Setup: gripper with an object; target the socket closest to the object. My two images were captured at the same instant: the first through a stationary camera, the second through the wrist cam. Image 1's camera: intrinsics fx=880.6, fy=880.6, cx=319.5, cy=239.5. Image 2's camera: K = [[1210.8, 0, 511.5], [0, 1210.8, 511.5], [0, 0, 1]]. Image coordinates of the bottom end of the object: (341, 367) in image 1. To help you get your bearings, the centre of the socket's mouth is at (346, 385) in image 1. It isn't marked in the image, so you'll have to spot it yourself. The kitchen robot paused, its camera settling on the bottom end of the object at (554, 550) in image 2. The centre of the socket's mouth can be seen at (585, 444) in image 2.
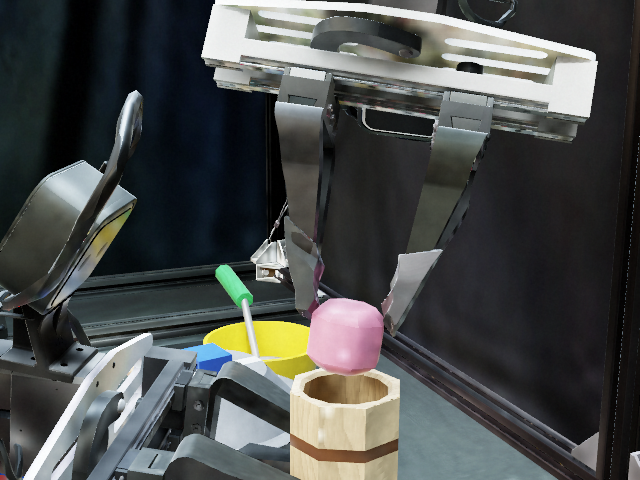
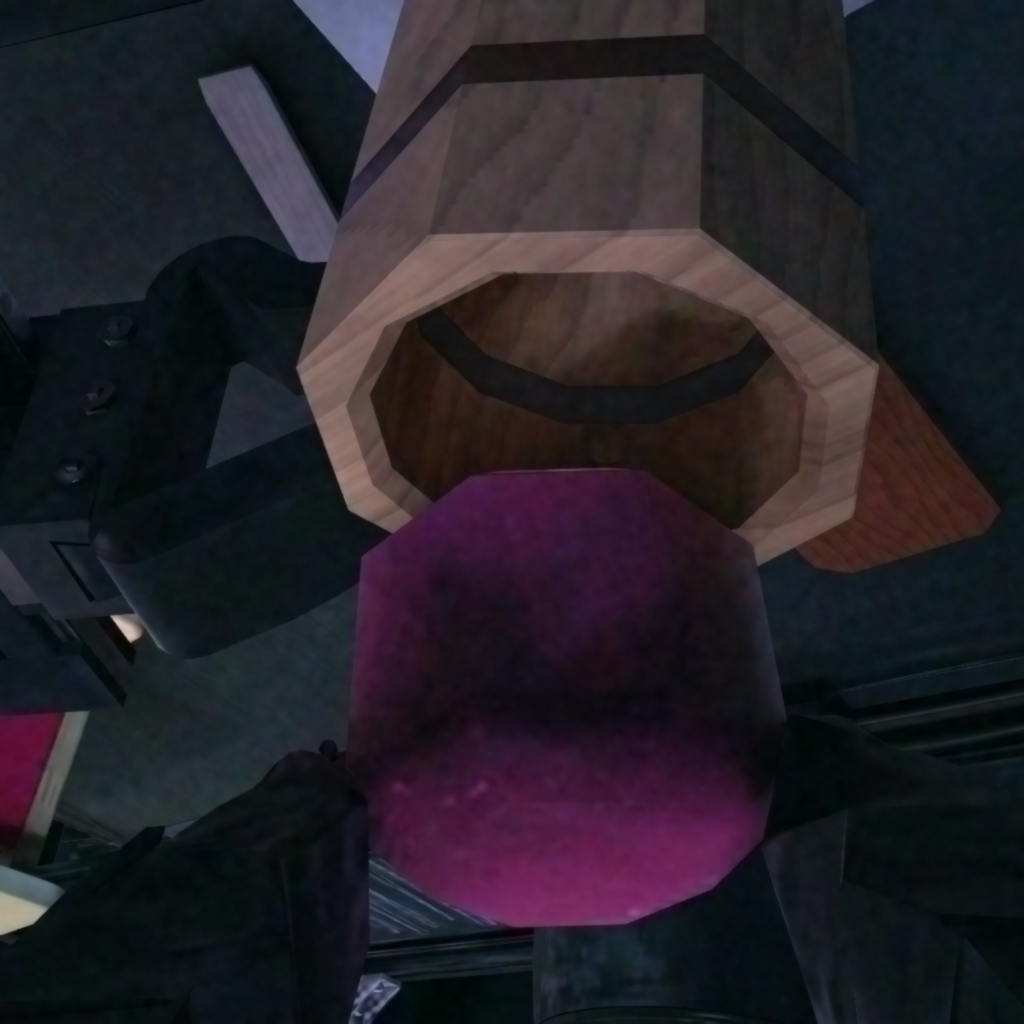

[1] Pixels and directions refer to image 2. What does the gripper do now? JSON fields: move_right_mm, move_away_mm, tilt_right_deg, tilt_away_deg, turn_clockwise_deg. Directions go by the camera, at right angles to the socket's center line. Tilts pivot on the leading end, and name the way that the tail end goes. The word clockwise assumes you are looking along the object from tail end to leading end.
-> {"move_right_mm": 1.6, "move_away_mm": -2.5, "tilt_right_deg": -7, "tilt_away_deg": 5, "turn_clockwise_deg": 0}
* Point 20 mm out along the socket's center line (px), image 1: (346, 337)
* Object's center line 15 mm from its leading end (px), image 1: (347, 330)
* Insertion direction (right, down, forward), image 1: [0.00, 0.97, 0.23]
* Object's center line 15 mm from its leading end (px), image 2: (563, 726)
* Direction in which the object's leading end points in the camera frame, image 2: [-0.02, -0.76, 0.65]
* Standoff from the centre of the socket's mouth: 8.5 mm
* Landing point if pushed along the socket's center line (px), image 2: (563, 462)
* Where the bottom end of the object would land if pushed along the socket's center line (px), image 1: (341, 387)
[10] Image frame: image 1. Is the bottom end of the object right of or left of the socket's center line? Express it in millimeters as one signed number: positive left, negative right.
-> 2.1
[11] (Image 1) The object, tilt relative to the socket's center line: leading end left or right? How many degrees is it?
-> Left, 8°
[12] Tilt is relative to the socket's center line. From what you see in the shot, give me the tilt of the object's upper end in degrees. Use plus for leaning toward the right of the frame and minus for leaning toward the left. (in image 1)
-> 8°
